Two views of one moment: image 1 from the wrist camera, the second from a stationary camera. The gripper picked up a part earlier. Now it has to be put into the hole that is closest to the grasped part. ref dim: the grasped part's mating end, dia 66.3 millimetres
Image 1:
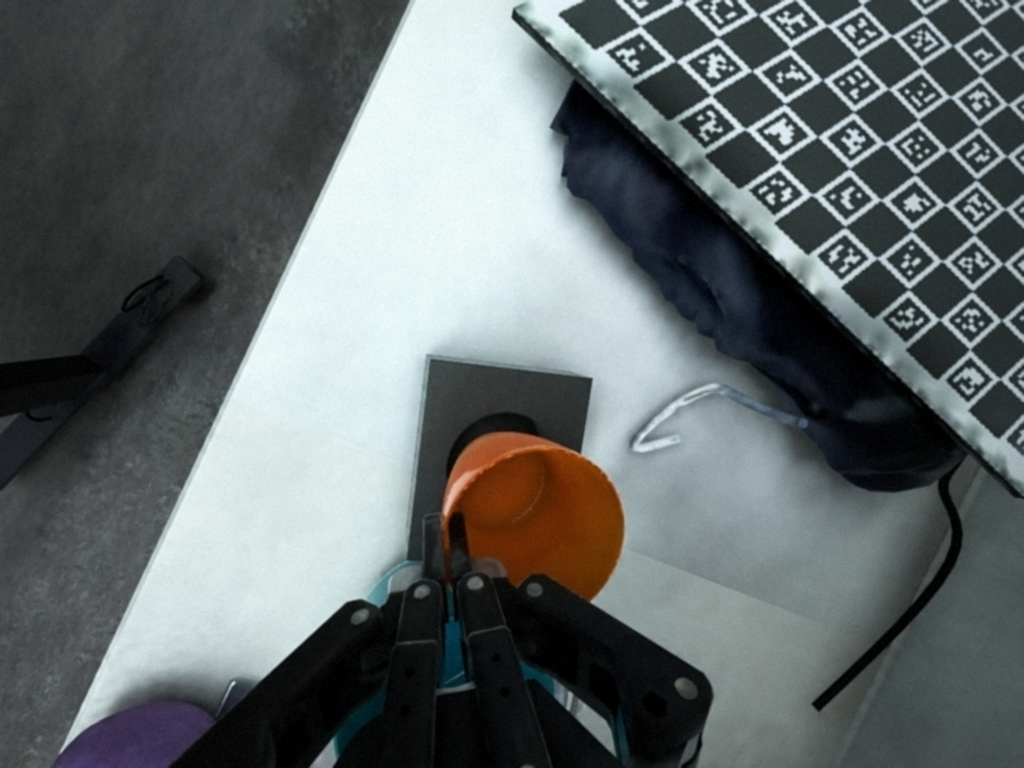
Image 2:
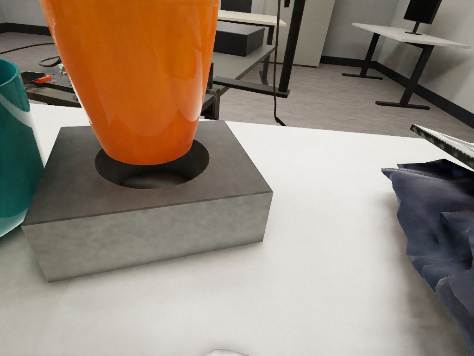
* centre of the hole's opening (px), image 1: (503, 468)
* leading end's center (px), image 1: (497, 475)
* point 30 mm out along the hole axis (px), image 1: (516, 486)
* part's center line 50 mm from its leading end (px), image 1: (519, 511)
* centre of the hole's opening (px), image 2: (154, 155)
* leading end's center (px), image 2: (149, 144)
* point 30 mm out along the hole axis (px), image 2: (150, 109)
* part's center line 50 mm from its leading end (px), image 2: (141, 56)
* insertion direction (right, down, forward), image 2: [-0.10, 0.82, 0.57]
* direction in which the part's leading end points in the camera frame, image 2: [-0.09, 0.82, 0.56]
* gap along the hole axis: 6.1 mm
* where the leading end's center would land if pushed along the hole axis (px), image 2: (150, 152)
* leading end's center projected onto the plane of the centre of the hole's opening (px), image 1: (495, 471)
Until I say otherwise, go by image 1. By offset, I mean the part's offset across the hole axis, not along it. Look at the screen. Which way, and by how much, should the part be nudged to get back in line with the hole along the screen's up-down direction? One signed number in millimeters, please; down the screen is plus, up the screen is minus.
-1.8 mm
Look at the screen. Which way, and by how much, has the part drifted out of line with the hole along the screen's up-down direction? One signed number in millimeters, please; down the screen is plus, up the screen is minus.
+1.8 mm
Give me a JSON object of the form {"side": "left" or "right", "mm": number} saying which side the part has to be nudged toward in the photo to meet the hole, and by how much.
{"side": "right", "mm": 4.8}
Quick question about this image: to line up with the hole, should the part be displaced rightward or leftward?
It should be displaced rightward.
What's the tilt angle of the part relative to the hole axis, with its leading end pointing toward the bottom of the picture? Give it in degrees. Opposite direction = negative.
0
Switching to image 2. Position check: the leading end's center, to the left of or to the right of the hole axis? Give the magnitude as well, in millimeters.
left, 2.6 mm
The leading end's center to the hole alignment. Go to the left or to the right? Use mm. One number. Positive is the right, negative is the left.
2.6
